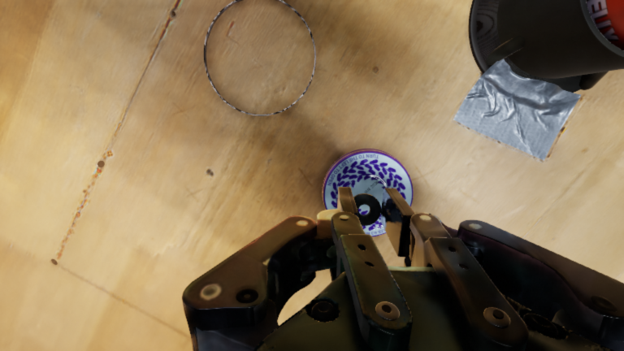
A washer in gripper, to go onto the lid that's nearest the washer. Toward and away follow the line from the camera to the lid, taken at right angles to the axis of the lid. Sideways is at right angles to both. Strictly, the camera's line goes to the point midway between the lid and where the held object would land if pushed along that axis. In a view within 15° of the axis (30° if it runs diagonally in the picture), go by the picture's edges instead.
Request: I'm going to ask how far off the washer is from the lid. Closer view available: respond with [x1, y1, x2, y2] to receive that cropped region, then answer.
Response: [250, 110, 420, 280]
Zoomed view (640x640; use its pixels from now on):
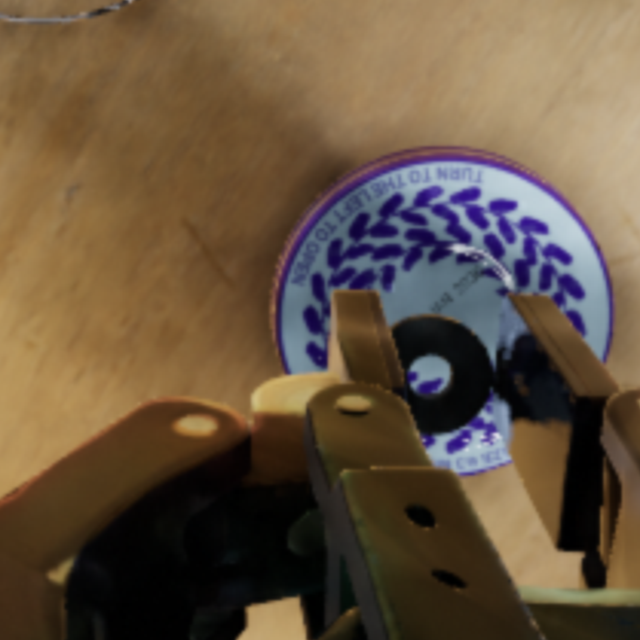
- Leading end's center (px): (428, 372)
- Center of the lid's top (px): (441, 319)
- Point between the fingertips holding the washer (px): (431, 350)
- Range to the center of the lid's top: 21.3 cm
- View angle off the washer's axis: 20°
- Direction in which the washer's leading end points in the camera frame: [0.01, -0.19, 0.98]
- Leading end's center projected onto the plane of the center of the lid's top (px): (405, 309)

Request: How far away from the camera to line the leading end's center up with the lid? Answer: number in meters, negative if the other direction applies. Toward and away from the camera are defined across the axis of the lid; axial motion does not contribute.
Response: 0.0045

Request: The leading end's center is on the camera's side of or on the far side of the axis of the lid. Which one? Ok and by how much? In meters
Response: Camera's side, 0.0045 m

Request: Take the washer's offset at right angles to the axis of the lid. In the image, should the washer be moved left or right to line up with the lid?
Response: Right

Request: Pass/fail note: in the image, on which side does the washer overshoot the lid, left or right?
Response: Left

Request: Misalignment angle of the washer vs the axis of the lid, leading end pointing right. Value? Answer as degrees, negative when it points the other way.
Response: -3
